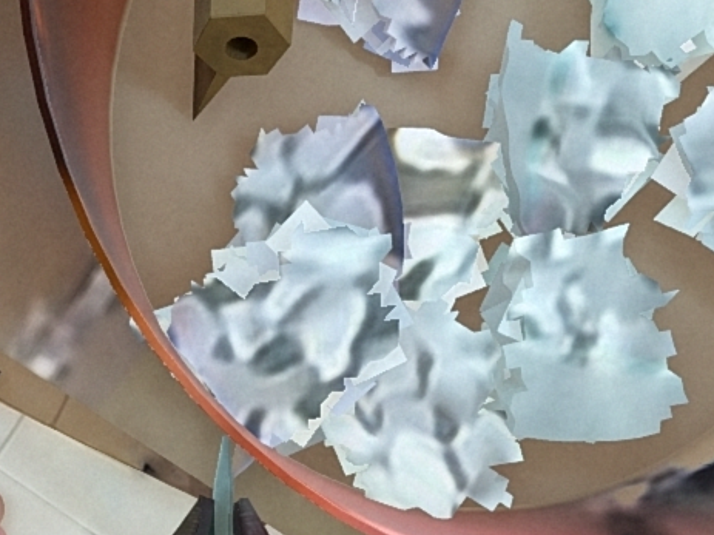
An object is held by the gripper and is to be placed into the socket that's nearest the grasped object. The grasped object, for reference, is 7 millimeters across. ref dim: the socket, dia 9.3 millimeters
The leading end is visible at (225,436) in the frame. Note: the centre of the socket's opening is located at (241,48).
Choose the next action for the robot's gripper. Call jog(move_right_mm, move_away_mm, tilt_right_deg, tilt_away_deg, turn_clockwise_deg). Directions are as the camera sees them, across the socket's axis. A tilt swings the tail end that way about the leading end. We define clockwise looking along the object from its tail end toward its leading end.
jog(-0.3, 2.6, 0, -15, 0)
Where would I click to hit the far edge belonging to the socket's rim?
(240,60)
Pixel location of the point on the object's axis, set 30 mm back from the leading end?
(222,526)
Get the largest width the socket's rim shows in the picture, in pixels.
33 px
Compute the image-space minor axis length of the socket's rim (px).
23 px
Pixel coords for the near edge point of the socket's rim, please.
(241,36)
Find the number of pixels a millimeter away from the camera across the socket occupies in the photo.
2.5
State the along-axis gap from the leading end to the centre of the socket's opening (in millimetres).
109.1 mm
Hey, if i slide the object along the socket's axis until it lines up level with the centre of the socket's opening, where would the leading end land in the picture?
(242,42)
